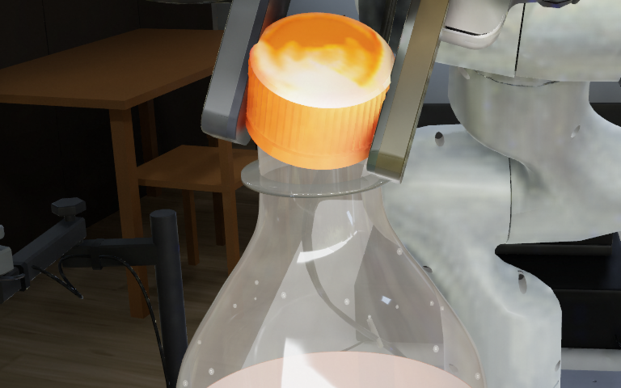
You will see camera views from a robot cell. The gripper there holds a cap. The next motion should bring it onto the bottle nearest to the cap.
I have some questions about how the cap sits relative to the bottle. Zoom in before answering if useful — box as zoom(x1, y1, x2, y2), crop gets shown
zoom(160, 30, 470, 340)
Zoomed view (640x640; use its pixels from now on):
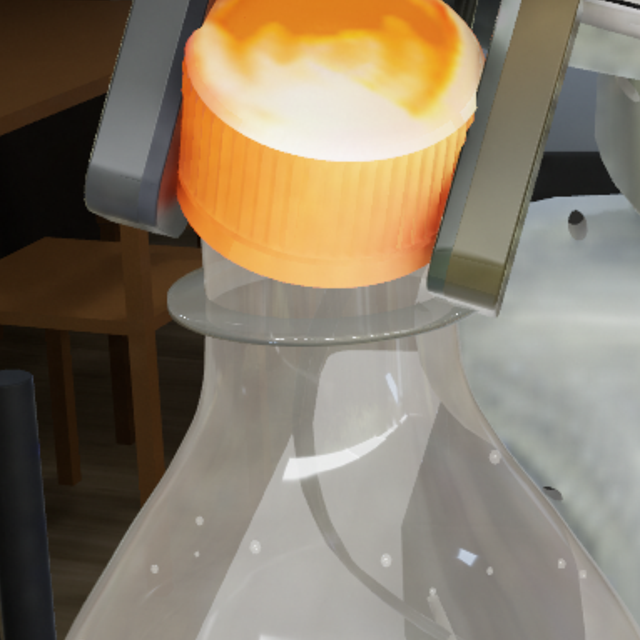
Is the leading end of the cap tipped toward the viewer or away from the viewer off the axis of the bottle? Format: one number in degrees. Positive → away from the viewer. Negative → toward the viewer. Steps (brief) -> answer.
If it were straight, the cap would be seen about 77° from end-on
It's seen about 47° from end-on
Its top leans 77 - 47 = 30° toward the viewer, so its leading end points away from the viewer
=> +30
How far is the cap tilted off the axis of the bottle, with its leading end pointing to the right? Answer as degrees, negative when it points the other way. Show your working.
Leading end at x=322, y=182
10 mm back along its center line: x=331, y=106
If it were straight, that would be at x=318, y=83
The difference has a component of 11.8 px to the right
At about 10.29 px/mm, that's 11.8 / 10.29 = 1.1 mm
Its top leans asin(1.1 / 10) = 6° that way, so its leading end points to the left
=> -6
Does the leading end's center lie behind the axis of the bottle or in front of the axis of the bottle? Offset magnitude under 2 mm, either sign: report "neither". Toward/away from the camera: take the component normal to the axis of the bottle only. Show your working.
Leading end at x=322, y=182, bottle at x=329, y=281
Gap along the axis ≈ 10.4 mm
Pushed straight on, it lands at x=327, y=282
Its miss has a component of 1.0 px toward the viewer
Scale that way ≈ 2.73 px/mm
Offset = 1.0 / 2.73 = 0.4 mm
=> neither
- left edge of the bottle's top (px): x=165, y=289
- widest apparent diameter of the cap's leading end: 296 px
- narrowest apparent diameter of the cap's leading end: 200 px
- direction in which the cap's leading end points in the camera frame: [-0.08, 0.68, 0.73]
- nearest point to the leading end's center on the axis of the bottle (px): x=324, y=181
